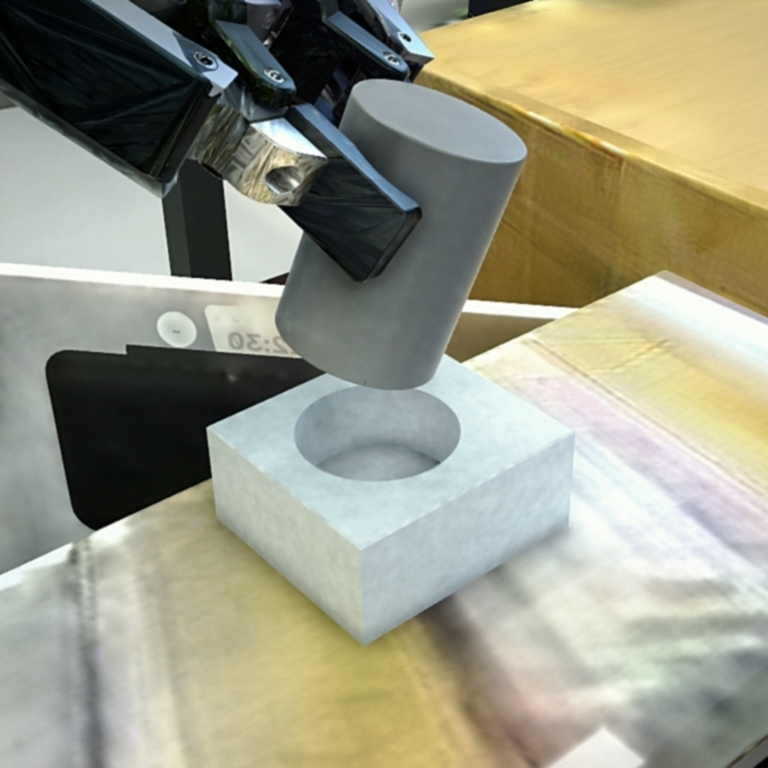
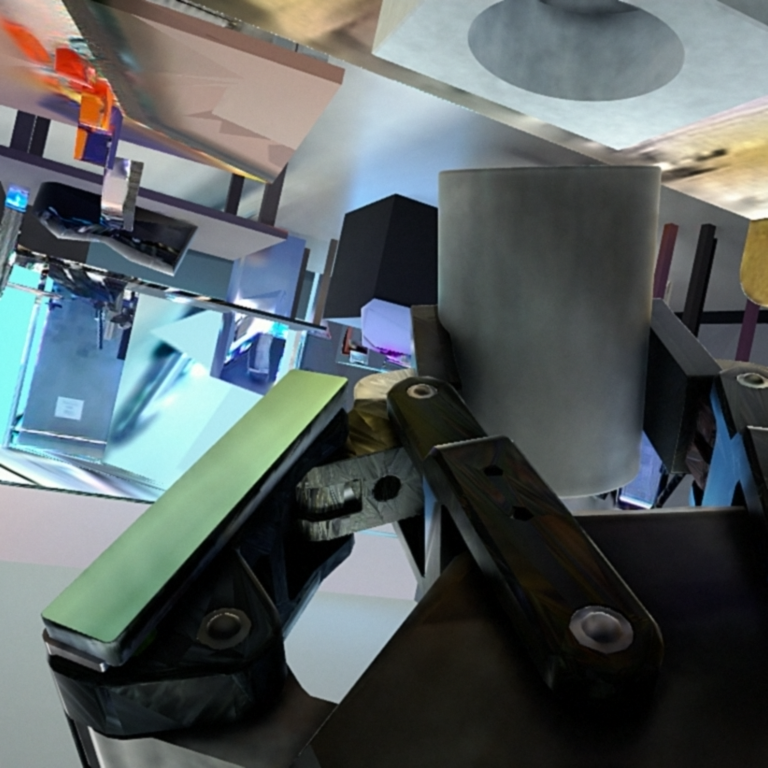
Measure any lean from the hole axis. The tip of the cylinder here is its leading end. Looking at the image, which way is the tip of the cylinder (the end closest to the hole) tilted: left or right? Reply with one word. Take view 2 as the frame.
left

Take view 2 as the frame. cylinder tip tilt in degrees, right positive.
-10.2

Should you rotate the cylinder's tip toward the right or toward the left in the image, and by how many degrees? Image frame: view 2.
Toward the right, 10.2°

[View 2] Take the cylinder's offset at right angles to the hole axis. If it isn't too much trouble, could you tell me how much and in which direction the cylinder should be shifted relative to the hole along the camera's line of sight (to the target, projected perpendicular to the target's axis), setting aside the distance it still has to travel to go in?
5 mm away from the camera

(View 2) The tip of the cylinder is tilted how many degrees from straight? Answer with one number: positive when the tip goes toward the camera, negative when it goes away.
+17.9°
